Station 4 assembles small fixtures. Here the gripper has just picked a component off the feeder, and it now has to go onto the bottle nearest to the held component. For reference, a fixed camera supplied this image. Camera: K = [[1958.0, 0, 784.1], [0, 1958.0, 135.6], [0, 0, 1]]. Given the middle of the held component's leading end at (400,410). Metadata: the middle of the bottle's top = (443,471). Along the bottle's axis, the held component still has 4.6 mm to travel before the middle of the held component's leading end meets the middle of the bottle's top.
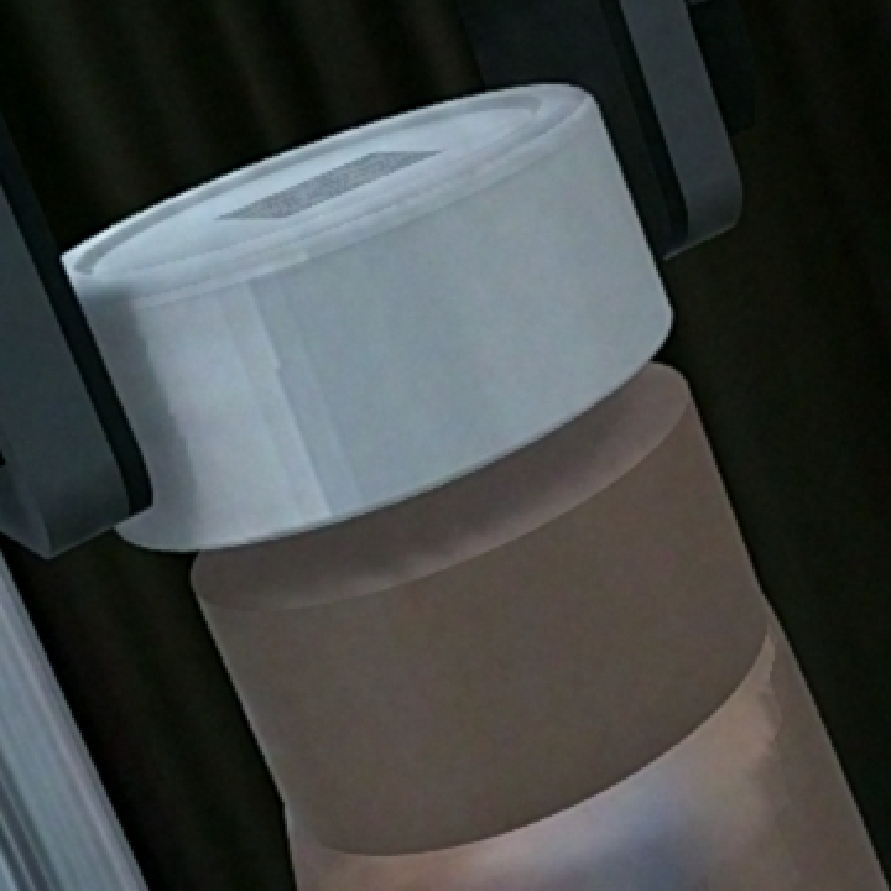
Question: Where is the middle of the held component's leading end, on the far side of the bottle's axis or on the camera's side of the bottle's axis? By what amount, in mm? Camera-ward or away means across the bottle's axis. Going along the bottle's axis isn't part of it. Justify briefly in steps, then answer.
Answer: Lower end at (400,410), bottle at (443,471)
Gap along the axis ≈ 4.6 mm
Pushed straight on, it lands at (422,466)
Its miss has a component of 12.2 px away from the camera
Scale that way ≈ 4.18 px/mm
Offset = 12.2 / 4.18 = 2.9 mm
Answer: far side, 2.9 mm
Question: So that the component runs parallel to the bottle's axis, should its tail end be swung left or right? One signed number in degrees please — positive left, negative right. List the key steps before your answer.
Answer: Lower end at (400,410)
10 mm back along its center line: (352,282)
If it were straight, that would be at (351,283)
The difference has a component of 1.6 px right
At about 14.49 px/mm, that's 1.6 / 14.49 = 0.1 mm
Its tail end leans asin(0.1 / 10) = 1° that way, so its lower end points left
Answer: +1
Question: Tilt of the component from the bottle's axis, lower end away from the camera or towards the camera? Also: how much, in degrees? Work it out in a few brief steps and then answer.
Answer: If it were straight, the component would be seen about 75° from end-on
It's seen about 75° from end-on
Its tail end leans 75 - 75 = 0°
Answer: 0°
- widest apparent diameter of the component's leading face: 596 px
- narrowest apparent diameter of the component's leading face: 153 px
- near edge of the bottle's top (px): (477,555)
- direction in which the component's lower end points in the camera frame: [0.30, 0.93, 0.20]
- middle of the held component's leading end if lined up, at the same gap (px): (420,414)
